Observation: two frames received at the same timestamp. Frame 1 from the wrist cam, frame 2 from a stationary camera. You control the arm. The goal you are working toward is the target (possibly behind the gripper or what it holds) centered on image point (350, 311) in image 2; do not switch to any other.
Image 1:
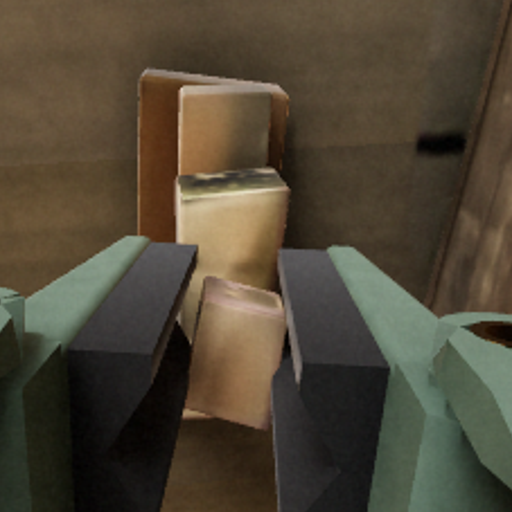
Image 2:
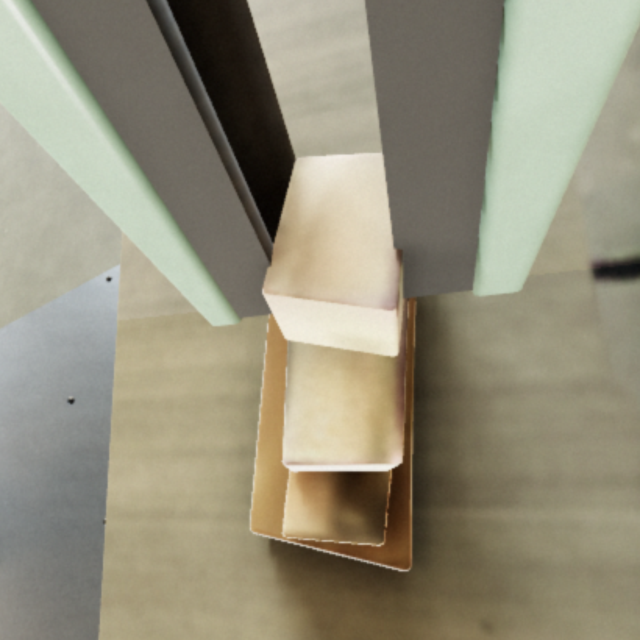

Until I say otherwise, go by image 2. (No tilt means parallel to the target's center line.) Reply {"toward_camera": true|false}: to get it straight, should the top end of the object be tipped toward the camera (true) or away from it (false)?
{"toward_camera": true}

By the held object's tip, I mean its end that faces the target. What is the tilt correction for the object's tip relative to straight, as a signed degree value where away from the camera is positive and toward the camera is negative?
+7.2°

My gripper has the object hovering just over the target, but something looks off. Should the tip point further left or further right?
Further left.
